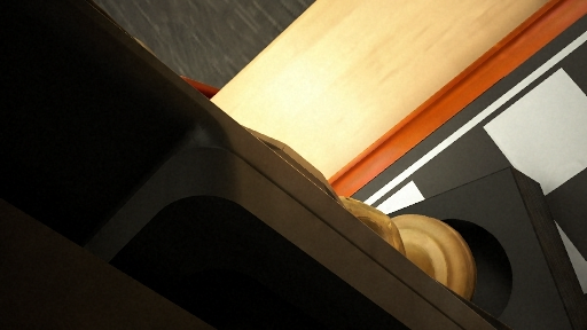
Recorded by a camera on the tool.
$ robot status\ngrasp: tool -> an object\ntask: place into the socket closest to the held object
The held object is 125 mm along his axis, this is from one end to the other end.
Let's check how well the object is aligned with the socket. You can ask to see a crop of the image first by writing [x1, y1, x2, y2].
[347, 90, 587, 330]
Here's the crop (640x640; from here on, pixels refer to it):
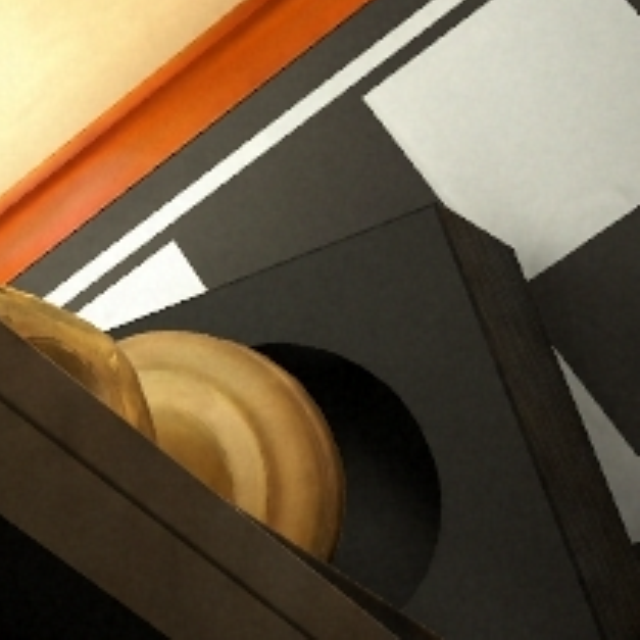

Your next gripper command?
Swing the object's tail end 3° down in the image, pivoting on its leading end. Then guide it straight in.
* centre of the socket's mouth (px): (282, 496)
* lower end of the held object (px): (191, 493)
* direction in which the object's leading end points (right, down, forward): [0.53, 0.21, 0.82]
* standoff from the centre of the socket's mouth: 33.1 mm
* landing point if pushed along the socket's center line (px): (283, 496)
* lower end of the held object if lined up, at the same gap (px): (190, 493)
